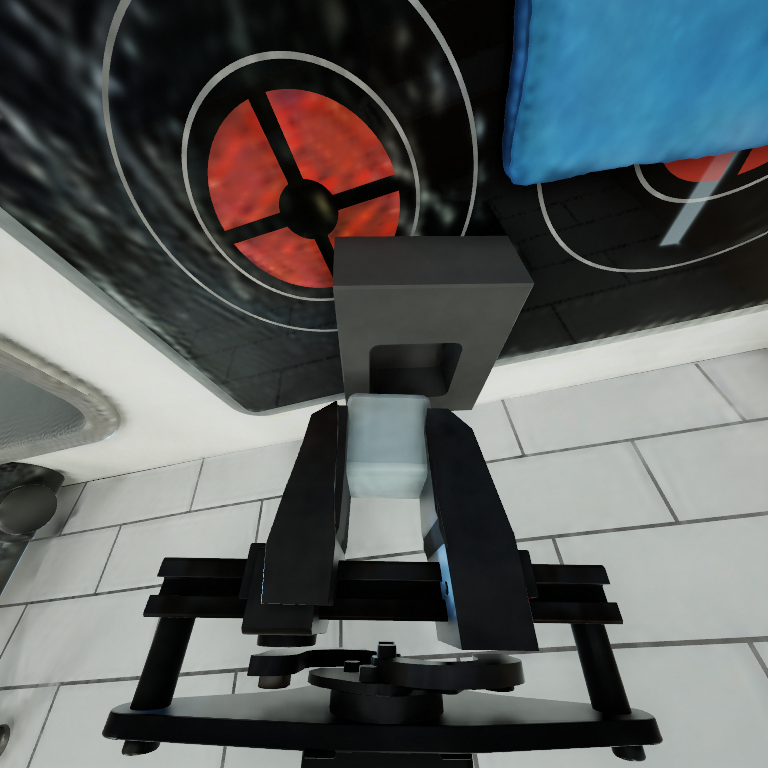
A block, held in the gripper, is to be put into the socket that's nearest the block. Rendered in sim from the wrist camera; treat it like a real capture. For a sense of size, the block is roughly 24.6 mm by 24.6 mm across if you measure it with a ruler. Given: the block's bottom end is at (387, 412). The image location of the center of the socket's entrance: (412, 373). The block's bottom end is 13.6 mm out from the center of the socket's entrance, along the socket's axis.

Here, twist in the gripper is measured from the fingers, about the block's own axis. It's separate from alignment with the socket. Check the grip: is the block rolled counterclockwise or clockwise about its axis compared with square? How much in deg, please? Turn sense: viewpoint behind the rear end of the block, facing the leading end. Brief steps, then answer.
Across its leading end, its midline runs from (350, 411) to (424, 413)
Square in the fingers, that would run from (350, 411) to (424, 413)
So it's rolled about 0°
Answer: 0°

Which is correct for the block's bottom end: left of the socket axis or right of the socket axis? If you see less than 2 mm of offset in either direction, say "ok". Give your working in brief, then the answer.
Leading end at (387, 412), socket at (412, 373)
Gap along the axis ≈ 13.6 mm
Pushed straight in, it lands at (384, 379)
Its miss has a component of 28.2 px left
Scale that way ≈ 2.86 px/mm
Offset = 28.2 / 2.86 = 9.9 mm
Answer: Left

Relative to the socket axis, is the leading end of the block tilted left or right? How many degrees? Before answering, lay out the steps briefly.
Leading end at (387, 412)
20 mm back along its center line: (387, 471)
If it were straight, that would be at (393, 471)
The difference has a component of 5.6 px left
At about 3.45 px/mm, that's 5.6 / 3.45 = 1.6 mm
Its rear end leans asin(1.6 / 20) = 5° that way, so its leading end points right
Answer: Right, 5°

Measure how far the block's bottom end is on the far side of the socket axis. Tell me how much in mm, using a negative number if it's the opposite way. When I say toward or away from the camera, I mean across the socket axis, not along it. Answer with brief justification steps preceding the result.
Leading end at (387, 412), socket at (412, 373)
Gap along the axis ≈ 13.6 mm
Pushed straight in, it lands at (384, 379)
Its miss has a component of 1.9 px away from the camera
Scale that way ≈ 1.73 px/mm
Offset = 1.9 / 1.73 = 1.1 mm
Answer: 1.1

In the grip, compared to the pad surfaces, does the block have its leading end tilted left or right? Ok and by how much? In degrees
0°

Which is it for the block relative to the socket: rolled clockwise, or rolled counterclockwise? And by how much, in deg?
0°

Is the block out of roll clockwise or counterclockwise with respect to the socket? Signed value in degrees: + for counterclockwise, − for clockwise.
0
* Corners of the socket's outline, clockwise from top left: (369, 345), (464, 342), (446, 396), (369, 399)
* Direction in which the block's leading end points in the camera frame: [0.01, -0.81, 0.58]
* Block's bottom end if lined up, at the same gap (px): (417, 406)
